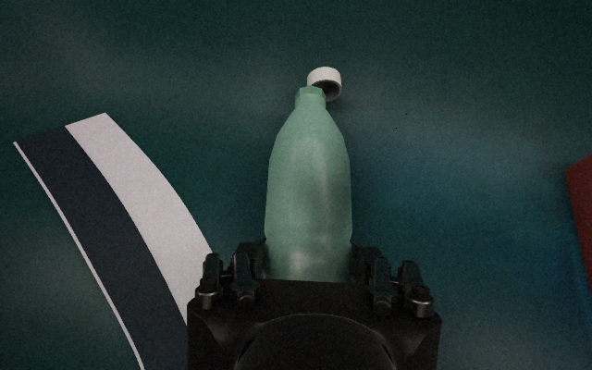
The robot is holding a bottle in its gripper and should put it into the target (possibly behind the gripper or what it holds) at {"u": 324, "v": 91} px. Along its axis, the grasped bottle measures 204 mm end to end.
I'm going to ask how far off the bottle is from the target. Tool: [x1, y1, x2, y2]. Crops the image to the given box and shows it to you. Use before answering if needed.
[220, 0, 400, 180]
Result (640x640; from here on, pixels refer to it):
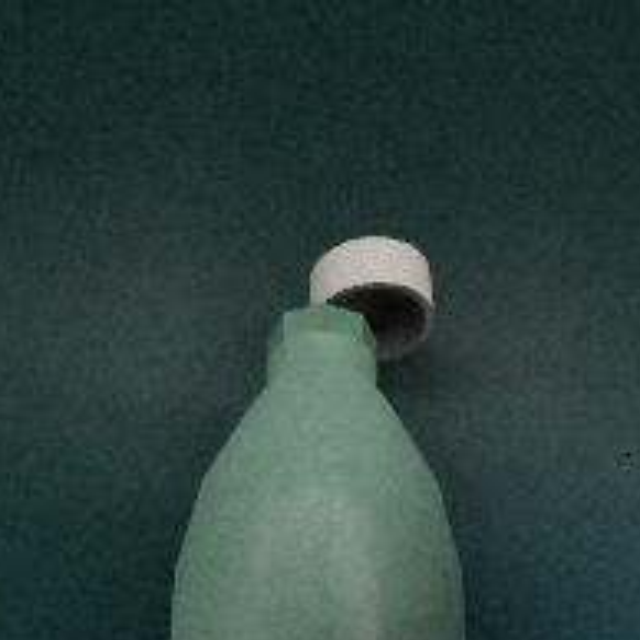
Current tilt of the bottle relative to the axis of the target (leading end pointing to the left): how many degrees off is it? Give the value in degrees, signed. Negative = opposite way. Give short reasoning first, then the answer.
Leading end at (322,339)
50 mm back along its center line: (318,525)
If it were straight, that would be at (333,526)
The difference has a component of 14.2 px to the left
At about 4.65 px/mm, that's 14.2 / 4.65 = 3.1 mm
Its rear end leans asin(3.1 / 50) = 4° that way, so its leading end points to the right
Final answer: -4
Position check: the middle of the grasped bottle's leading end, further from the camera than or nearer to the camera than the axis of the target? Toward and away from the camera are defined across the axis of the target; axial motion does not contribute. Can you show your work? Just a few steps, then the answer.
Leading end at (322,339), target at (373,323)
Gap along the axis ≈ 16.1 mm
Pushed straight in, it lands at (319,284)
Its miss has a component of 44.1 px nearer to the camera
Scale that way ≈ 2.72 px/mm
Offset = 44.1 / 2.72 = 16.2 mm
Final answer: Nearer
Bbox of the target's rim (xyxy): [320, 288, 426, 356]
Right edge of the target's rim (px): (426,319)
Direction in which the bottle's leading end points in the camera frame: [0.03, -0.91, 0.41]
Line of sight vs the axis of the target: 51°
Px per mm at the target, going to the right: 4.0
